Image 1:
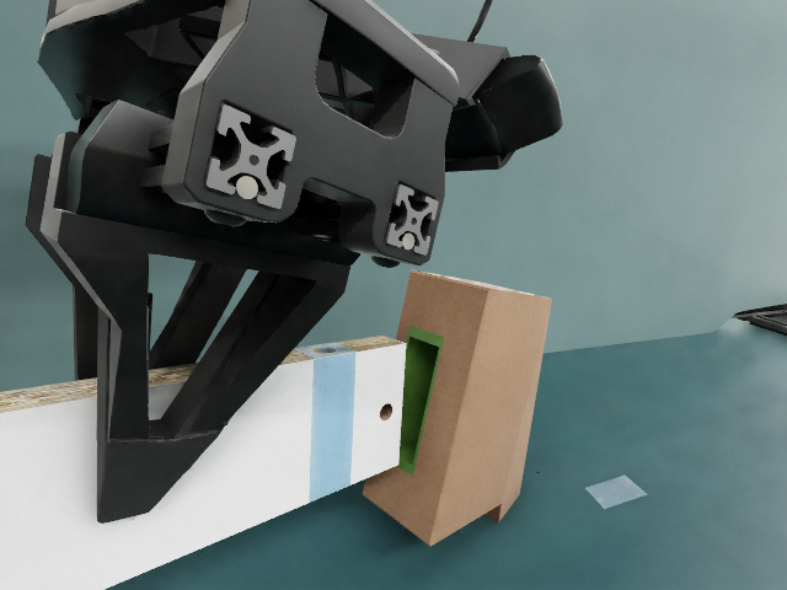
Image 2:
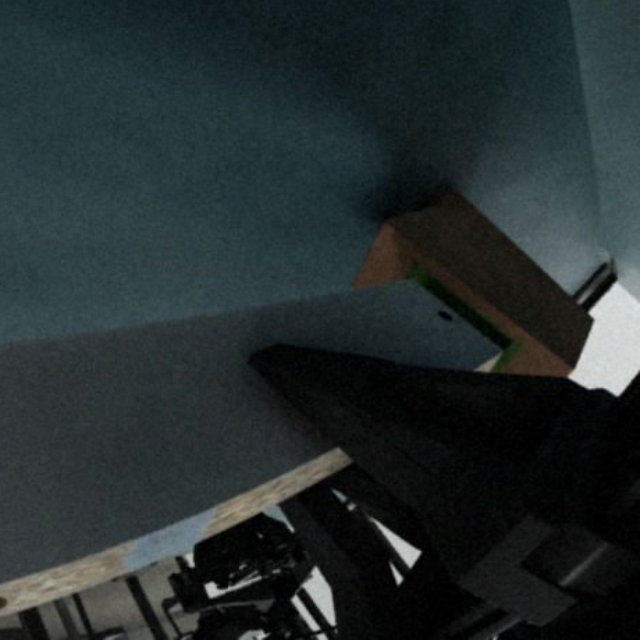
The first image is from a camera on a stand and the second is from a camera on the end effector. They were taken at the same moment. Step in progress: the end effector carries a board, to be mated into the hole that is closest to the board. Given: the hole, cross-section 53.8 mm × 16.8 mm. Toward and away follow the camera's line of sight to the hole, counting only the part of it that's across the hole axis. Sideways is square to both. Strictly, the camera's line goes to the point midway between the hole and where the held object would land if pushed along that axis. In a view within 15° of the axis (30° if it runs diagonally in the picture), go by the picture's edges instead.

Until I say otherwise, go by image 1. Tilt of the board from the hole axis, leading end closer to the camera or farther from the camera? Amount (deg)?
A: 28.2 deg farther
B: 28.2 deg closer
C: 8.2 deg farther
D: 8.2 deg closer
D
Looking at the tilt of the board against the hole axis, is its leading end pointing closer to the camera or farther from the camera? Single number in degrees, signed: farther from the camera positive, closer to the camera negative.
-8.2
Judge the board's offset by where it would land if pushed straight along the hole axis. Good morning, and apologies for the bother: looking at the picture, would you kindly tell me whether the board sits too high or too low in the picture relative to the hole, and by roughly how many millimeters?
Too high, by 1.6 mm
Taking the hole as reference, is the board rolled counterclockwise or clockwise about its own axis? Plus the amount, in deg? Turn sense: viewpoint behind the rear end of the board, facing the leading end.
4.3 deg counterclockwise
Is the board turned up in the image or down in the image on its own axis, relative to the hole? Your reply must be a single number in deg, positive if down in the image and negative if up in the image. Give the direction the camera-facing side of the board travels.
-4.3
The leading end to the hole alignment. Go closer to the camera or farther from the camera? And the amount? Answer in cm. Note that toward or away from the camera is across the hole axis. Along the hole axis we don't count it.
0.05 cm closer
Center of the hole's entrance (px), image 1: [411, 399]
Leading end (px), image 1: [390, 399]
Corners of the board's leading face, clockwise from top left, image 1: [381, 335], [406, 343], [398, 464], [375, 450]
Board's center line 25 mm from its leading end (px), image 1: [342, 412]
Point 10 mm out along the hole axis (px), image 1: [396, 402]
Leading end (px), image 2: [448, 327]
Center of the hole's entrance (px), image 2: [456, 317]
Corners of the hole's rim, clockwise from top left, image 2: [420, 268], [512, 341], [492, 366], [405, 295]
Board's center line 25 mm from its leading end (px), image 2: [417, 339]
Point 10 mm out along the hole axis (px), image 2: [447, 325]
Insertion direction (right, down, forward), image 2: [0.51, -0.19, 0.84]
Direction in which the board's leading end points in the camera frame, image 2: [0.58, -0.03, 0.82]
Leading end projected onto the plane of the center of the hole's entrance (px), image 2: [460, 317]
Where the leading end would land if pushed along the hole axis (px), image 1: [409, 396]
